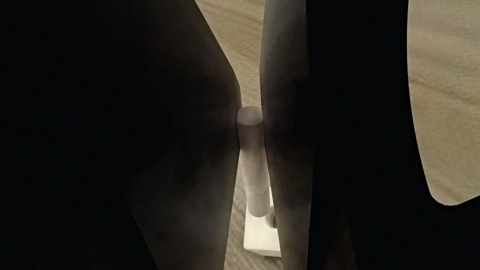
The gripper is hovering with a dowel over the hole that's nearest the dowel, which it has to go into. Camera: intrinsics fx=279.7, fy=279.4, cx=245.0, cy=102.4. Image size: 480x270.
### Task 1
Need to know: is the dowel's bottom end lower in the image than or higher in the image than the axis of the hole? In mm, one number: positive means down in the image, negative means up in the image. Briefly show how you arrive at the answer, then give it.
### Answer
Leading end at (258, 207), hole at (275, 216)
Gap along the axis ≈ 26.8 mm
Pushed straight in, it lands at (276, 220)
Its miss has a component of 4.3 px down in the image
Scale that way ≈ 2.26 px/mm
Offset = 4.3 / 2.26 = 1.9 mm
Answer: 1.9

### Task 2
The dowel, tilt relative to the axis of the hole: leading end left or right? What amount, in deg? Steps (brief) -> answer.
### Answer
Leading end at (258, 207)
30 mm back along its center line: (253, 156)
If it were straight, that would be at (230, 184)
The difference has a component of 21.3 px right
At about 2.98 px/mm, that's 21.3 / 2.98 = 7.1 mm
Its rear end leans asin(7.1 / 30) = 14° that way, so its leading end points left
Answer: Left, 14 degrees

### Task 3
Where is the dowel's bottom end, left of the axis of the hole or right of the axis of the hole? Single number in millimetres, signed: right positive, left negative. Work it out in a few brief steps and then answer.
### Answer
Leading end at (258, 207), hole at (275, 216)
Gap along the axis ≈ 26.8 mm
Pushed straight in, it lands at (276, 220)
Its miss has a component of 0.8 px right
Scale that way ≈ 2.08 px/mm
Offset = 0.8 / 2.08 = 0.4 mm
Answer: 0.4

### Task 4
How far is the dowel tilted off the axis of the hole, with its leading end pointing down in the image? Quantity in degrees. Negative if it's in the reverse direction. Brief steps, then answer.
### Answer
Leading end at (258, 207)
30 mm back along its center line: (253, 156)
If it were straight, that would be at (230, 184)
The difference has a component of 27.5 px up in the image
At about 3.02 px/mm, that's 27.5 / 3.02 = 9.1 mm
Its rear end leans asin(9.1 / 30) = 18° that way, so its leading end points down in the image
Answer: 18
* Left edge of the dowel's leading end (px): (247, 206)
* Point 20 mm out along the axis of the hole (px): (262, 206)
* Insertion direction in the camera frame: [0.33, 0.53, 0.78]
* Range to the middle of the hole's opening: 14.3 cm
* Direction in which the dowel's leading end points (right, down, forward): [0.08, 0.78, 0.61]
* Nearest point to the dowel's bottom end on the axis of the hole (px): (257, 202)
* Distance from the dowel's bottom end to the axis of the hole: 2.0 mm
